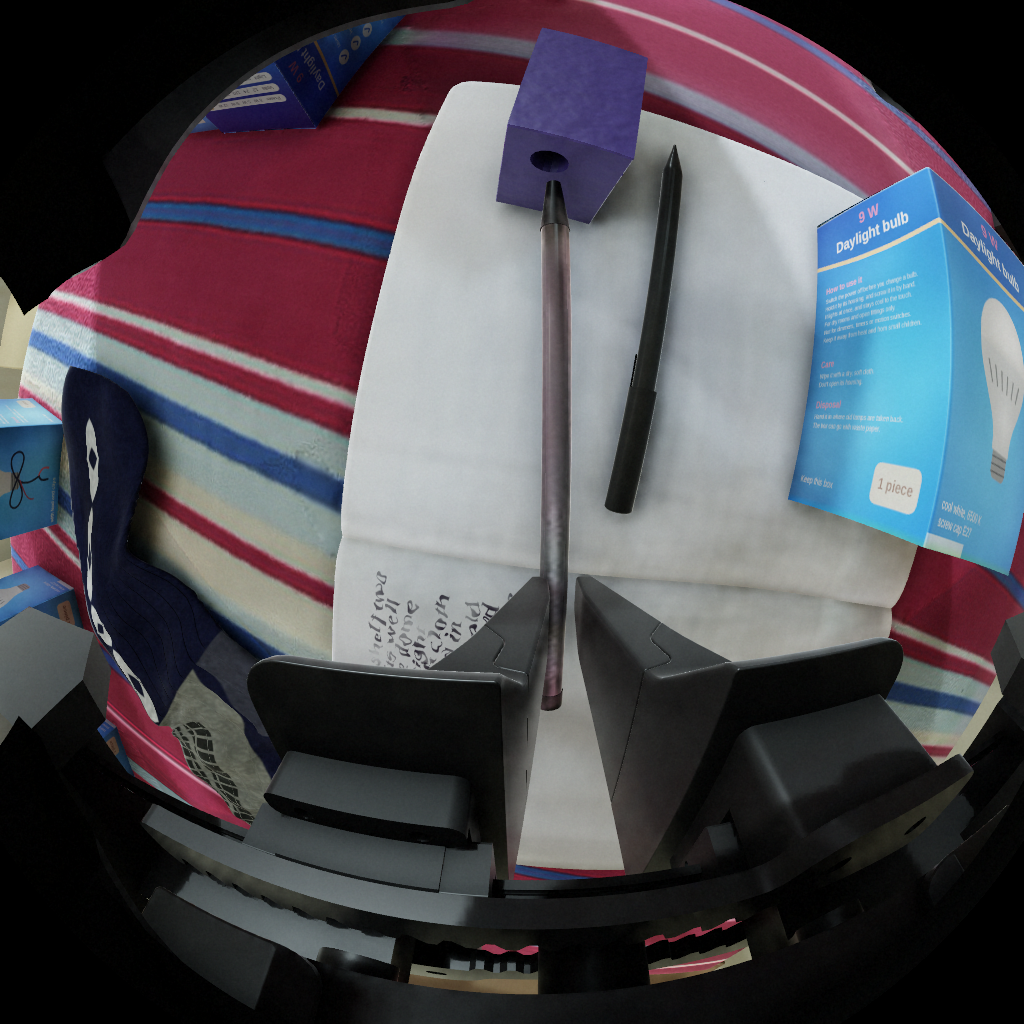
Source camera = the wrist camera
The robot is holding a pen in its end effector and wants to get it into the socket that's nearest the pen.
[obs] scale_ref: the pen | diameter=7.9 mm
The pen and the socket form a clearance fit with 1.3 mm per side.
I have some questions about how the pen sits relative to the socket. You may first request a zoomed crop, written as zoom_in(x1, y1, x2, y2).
zoom_in(490, 110, 660, 280)
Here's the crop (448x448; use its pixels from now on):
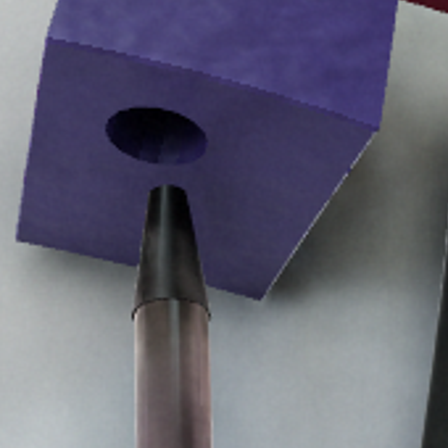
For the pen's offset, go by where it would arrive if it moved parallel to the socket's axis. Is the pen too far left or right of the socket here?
right
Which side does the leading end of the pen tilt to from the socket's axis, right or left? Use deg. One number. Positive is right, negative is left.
-11
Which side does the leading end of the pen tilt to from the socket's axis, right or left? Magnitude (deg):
11° left
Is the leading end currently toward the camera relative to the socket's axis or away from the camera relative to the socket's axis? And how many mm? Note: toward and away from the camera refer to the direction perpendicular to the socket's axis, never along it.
5.2 mm away
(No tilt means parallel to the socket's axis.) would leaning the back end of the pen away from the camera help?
yes
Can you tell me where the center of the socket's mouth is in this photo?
(156,136)
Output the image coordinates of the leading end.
(167,188)
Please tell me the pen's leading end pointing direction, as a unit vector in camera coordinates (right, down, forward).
[0.01, -0.99, -0.16]
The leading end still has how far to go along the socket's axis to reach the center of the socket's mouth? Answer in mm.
3.0 mm
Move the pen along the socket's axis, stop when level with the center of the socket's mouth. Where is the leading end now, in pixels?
(172,167)
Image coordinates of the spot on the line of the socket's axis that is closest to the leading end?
(151,157)
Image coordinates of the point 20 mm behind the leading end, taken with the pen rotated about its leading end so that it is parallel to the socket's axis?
(131,338)
